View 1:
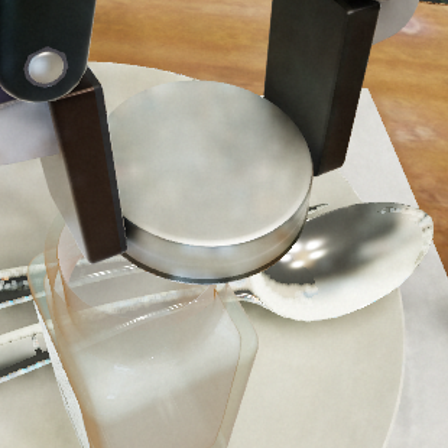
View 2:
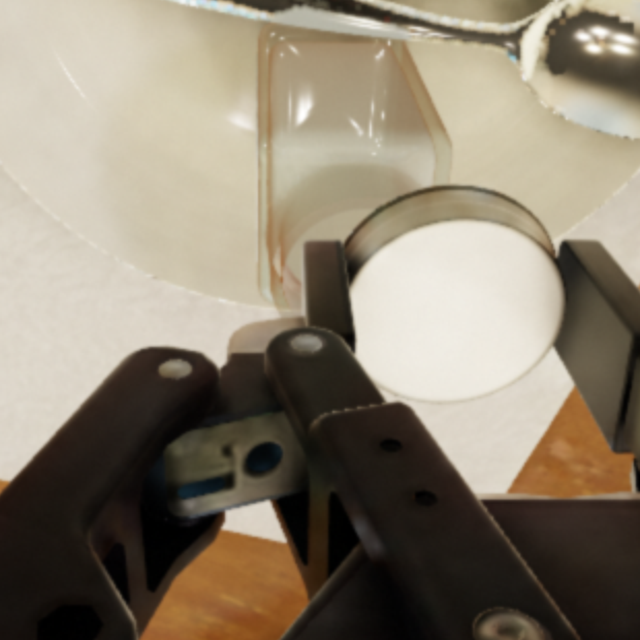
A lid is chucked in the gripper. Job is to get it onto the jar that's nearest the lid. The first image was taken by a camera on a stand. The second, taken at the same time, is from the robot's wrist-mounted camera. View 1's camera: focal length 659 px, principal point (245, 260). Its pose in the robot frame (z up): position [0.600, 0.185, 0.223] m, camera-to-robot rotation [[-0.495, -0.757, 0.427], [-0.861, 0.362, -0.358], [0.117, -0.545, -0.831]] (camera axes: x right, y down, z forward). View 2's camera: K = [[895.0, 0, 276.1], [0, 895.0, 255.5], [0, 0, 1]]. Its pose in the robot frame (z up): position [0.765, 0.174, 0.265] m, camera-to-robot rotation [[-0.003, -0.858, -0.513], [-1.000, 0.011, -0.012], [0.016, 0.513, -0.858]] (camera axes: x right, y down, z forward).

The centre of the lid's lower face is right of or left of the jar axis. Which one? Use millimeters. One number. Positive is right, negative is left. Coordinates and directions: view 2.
+14.9
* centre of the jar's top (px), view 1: (140, 247)
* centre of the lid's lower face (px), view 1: (201, 193)
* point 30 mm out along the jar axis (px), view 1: (137, 143)
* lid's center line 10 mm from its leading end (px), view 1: (204, 160)
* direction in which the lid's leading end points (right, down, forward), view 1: [-0.12, 0.54, 0.83]
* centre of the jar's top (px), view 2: (362, 279)
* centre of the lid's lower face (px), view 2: (442, 284)
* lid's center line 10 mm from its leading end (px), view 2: (451, 313)
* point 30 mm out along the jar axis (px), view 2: (379, 373)
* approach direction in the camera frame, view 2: [-0.02, -0.51, 0.86]
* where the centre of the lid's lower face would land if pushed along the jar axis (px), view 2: (436, 267)
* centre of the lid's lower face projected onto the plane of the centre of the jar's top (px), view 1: (199, 212)
